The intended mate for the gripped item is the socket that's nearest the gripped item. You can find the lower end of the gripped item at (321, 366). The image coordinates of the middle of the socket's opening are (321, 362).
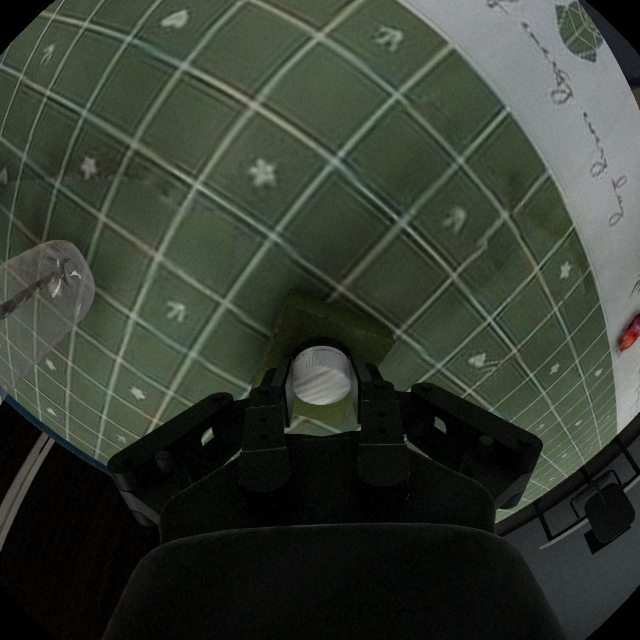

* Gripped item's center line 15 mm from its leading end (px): (322, 386)
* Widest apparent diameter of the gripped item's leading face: 55 px
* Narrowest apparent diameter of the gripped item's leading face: 39 px
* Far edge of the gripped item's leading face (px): (322, 384)
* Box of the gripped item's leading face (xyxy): [293, 345, 348, 384]
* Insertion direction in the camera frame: [-0.03, -0.51, 0.86]
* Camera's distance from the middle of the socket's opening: 16.5 cm
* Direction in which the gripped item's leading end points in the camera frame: [-0.03, -0.58, 0.81]
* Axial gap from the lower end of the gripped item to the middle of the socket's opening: 4.0 mm
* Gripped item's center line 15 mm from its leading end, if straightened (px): (322, 384)
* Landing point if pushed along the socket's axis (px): (321, 362)
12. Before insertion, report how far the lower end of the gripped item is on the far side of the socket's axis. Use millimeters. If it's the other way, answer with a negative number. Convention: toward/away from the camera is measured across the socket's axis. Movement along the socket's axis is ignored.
-0.2
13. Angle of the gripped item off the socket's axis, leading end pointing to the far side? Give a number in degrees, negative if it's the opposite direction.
-5.0
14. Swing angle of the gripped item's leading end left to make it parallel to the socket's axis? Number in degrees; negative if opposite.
0.6
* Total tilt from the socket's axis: 5.0°
